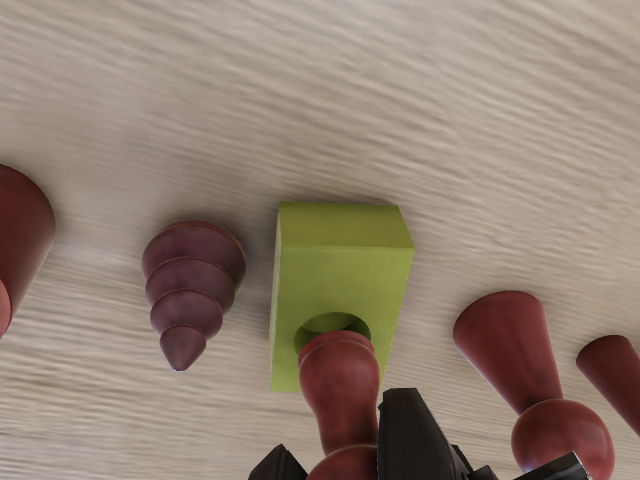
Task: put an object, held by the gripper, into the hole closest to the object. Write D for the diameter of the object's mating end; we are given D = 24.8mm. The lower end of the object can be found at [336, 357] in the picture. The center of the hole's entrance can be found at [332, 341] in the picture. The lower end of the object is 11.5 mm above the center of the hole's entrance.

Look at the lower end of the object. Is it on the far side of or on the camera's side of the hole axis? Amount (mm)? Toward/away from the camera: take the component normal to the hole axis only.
4.6 mm to the camera's side
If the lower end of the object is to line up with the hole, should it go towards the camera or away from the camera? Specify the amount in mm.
4.6 mm away
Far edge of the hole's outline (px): [336, 367]
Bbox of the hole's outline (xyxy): [293, 312, 371, 368]
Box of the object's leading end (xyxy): [297, 328, 374, 383]
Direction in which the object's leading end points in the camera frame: [-0.10, -0.55, 0.83]
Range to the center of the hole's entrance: 18.7 cm
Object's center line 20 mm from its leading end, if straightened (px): [344, 409]
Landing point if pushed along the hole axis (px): [331, 331]
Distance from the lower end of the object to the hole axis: 4.6 mm
